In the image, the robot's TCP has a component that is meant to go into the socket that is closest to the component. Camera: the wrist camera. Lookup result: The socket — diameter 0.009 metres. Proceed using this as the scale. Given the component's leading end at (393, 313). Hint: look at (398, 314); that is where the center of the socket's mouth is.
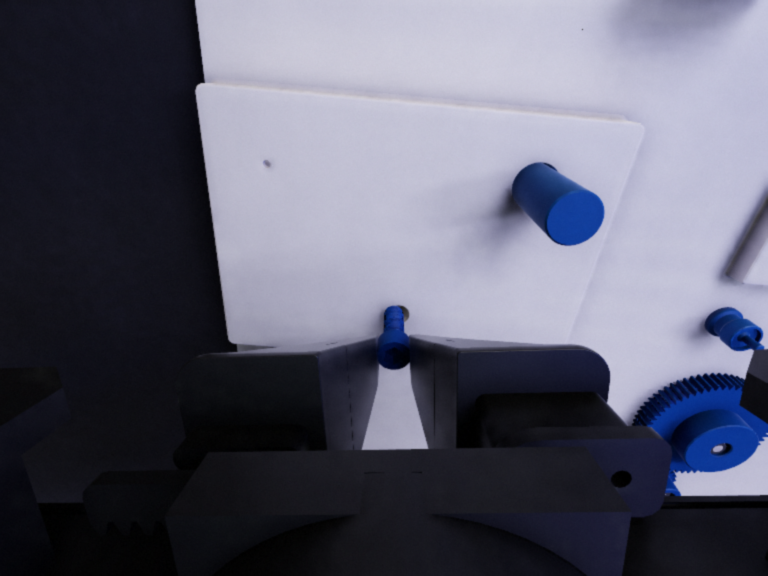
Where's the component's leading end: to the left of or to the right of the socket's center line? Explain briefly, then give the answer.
Leading end at (393, 313), socket at (398, 314)
Gap along the axis ≈ 2.6 mm
Pushed straight in, it lands at (393, 310)
Its miss has a component of 4.7 px to the left
Scale that way ≈ 2.35 px/mm
Offset = 4.7 / 2.35 = 2.0 mm
Answer: left

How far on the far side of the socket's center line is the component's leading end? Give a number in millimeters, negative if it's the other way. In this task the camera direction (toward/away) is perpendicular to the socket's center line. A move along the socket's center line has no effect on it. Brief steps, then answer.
Leading end at (393, 313), socket at (398, 314)
Gap along the axis ≈ 2.6 mm
Pushed straight in, it lands at (393, 310)
Its miss has a component of 4.1 px nearer to the camera
Scale that way ≈ 2.0 px/mm
Offset = 4.1 / 2.0 = 2.0 mm
Answer: -2.0

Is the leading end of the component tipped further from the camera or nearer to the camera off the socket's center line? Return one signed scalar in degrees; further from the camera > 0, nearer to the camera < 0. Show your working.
If it were straight, the component would be seen about 32° from end-on
It's seen about 32° from end-on
Its tail end leans 32 - 32 = 0°
Answer: 0
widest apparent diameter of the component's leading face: 20 px
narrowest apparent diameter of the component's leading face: 16 px
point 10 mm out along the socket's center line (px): (398, 327)
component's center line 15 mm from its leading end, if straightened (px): (393, 334)
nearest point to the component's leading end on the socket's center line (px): (398, 318)
